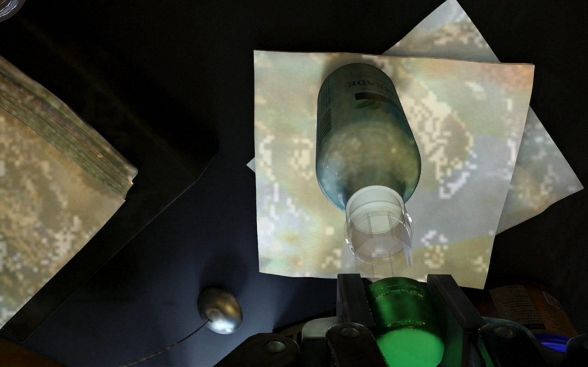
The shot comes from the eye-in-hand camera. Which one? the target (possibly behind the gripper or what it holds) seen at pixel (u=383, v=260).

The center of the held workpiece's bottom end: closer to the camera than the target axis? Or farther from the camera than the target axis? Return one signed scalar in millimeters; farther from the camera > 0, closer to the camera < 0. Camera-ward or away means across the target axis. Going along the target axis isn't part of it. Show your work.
Leading end at (393, 304), target at (383, 260)
Gap along the axis ≈ 13.7 mm
Pushed straight on, it lands at (388, 277)
Its miss has a component of 17.4 px farther from the camera
Scale that way ≈ 2.28 px/mm
Offset = 17.4 / 2.28 = 7.6 mm
=> 7.6
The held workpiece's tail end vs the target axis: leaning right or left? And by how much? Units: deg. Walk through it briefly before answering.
Leading end at (393, 304)
10 mm back along its center line: (398, 328)
If it were straight, that would be at (396, 327)
The difference has a component of 1.9 px right
At about 3.29 px/mm, that's 1.9 / 3.29 = 0.6 mm
Its tail end leans asin(0.6 / 10) = 3° that way, so its leading end points left
=> Right, 3 degrees
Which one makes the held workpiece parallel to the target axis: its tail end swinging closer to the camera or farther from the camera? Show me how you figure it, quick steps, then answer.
If it were straight, the held workpiece would be seen about 43° from end-on
It's seen about 47° from end-on
Its tail end leans 47 - 43 = 4° farther from the camera, so its leading end points closer to the camera
=> Closer
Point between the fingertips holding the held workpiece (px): (392, 300)
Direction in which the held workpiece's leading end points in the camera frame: [-0.02, -0.54, 0.84]
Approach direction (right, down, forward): [0.05, -0.49, 0.87]
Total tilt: 5 degrees
